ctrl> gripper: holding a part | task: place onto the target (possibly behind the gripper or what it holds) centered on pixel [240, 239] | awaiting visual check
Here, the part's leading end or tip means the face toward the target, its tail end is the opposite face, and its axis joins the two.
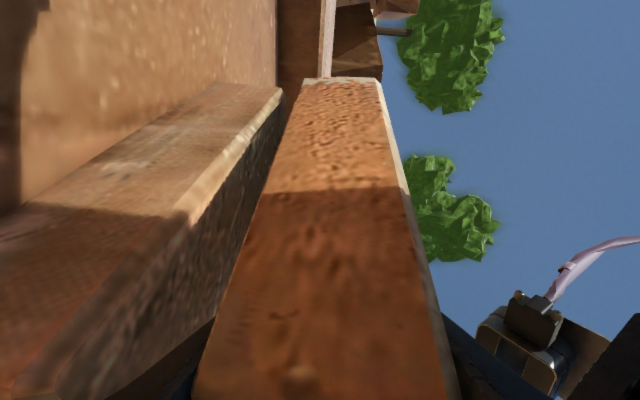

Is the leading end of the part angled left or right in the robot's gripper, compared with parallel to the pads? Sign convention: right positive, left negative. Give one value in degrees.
-88

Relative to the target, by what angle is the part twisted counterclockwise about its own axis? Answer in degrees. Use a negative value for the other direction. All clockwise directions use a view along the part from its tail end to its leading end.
2

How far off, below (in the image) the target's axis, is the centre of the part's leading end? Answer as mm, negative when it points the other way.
-6.8

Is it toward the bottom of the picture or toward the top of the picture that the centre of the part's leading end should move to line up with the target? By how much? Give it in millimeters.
6.8 mm down

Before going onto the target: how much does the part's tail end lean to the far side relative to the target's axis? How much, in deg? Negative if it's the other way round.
0

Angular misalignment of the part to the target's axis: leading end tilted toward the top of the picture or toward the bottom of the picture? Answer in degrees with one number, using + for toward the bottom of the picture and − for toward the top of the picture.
7

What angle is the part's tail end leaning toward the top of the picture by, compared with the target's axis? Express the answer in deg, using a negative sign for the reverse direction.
7

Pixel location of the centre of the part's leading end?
[288, 233]

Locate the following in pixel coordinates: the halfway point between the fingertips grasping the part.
[330, 327]

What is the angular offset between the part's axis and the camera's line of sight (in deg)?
80

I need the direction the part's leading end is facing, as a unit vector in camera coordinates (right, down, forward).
[-1.00, -0.01, 0.08]

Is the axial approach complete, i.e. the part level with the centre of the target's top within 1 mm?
no

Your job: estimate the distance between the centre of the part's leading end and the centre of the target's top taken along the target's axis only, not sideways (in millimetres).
23.4

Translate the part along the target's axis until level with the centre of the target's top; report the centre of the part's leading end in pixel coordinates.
[243, 226]
